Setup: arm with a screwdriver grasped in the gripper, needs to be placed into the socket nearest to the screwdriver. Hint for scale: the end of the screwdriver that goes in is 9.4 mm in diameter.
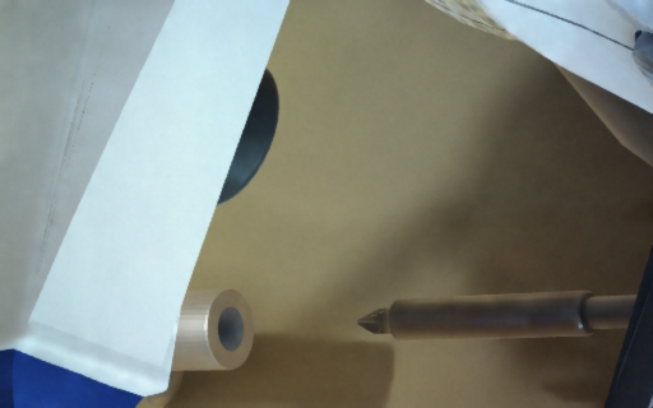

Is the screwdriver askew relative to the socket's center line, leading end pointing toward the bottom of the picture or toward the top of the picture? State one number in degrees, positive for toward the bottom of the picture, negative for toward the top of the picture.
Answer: 1
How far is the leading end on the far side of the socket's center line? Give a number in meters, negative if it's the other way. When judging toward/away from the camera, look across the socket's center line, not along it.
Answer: 0.008
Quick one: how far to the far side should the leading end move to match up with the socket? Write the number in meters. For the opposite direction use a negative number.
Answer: -0.008
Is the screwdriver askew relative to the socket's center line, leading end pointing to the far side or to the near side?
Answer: far side
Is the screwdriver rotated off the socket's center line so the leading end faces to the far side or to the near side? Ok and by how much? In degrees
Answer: 4 deg to the far side
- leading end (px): (358, 321)
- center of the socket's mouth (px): (231, 329)
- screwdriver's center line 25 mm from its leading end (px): (451, 318)
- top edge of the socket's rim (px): (230, 306)
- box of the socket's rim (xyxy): [217, 306, 243, 351]
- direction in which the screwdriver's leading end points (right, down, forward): [-0.80, 0.07, 0.60]
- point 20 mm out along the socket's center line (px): (303, 327)
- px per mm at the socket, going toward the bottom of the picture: 4.3
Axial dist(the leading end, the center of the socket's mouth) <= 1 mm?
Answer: no
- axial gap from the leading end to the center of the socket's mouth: 0.030 m
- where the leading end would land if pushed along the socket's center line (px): (249, 324)
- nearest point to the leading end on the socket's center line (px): (340, 326)
